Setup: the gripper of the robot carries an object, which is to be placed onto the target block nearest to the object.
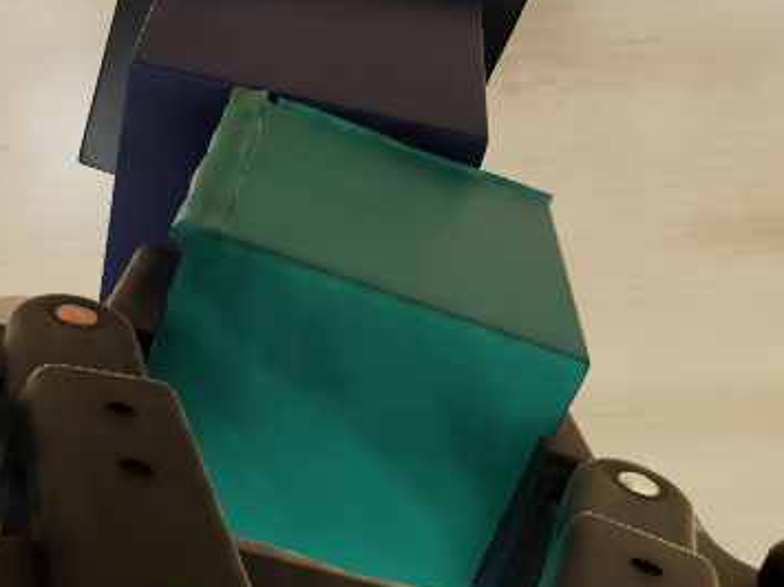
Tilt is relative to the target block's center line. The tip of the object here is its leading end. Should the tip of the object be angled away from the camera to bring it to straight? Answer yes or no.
no
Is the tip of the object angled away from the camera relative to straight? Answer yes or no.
yes
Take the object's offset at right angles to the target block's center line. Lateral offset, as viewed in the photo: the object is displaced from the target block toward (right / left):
Right
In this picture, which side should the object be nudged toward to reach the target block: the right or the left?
It should be nudged toward the left.
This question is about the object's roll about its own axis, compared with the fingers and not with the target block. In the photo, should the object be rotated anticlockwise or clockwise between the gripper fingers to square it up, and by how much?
It should be rotated 3° anticlockwise between the fingers.
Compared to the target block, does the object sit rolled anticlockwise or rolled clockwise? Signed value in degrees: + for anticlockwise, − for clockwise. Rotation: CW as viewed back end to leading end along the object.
-7
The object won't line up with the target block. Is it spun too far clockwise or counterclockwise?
It's spun 7° too far clockwise.
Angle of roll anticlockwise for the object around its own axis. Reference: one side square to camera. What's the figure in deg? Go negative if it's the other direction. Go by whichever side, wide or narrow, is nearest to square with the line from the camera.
-14
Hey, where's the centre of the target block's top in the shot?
(276, 245)
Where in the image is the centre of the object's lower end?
(339, 277)
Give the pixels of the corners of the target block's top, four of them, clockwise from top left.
(127, 59), (493, 139), (400, 399), (92, 335)
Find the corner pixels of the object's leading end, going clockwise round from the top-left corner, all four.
(237, 79), (554, 191), (429, 451), (145, 355)
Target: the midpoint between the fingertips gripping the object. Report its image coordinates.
(323, 363)
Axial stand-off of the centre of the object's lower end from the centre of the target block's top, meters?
0.005 m
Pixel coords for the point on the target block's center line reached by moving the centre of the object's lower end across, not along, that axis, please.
(272, 267)
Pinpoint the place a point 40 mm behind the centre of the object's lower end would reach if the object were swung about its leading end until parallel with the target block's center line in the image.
(318, 485)
